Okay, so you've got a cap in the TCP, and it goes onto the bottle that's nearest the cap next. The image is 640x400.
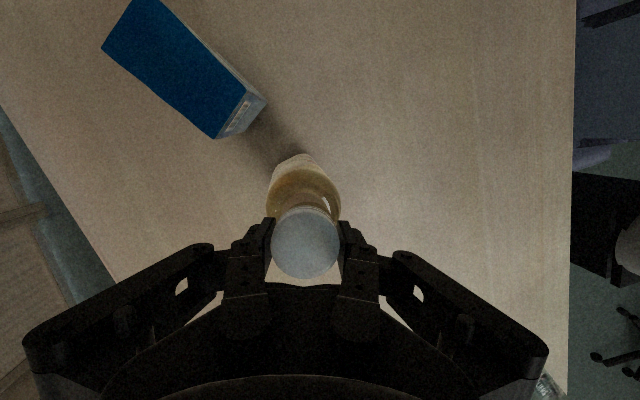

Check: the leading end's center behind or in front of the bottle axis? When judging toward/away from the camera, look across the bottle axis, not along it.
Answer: Behind

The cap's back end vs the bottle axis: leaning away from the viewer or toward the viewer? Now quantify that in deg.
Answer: Toward, 7°

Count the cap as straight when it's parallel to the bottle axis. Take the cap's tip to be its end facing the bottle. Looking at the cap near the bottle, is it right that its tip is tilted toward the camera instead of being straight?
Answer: No

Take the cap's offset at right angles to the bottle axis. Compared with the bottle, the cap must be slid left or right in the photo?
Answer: Right

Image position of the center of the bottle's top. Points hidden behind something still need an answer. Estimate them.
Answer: (307, 227)

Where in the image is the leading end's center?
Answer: (305, 236)

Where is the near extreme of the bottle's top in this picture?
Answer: (303, 201)

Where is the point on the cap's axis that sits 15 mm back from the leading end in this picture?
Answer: (305, 244)

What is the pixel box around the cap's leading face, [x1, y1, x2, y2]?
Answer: [273, 205, 337, 266]

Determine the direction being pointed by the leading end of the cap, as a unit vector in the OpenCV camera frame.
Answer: [-0.05, -0.16, 0.99]

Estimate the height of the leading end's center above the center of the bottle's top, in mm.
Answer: 4.9 mm

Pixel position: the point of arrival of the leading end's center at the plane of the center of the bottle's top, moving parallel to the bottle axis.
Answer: (305, 233)

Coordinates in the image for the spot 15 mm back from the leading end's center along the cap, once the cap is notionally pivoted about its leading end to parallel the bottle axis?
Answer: (307, 247)
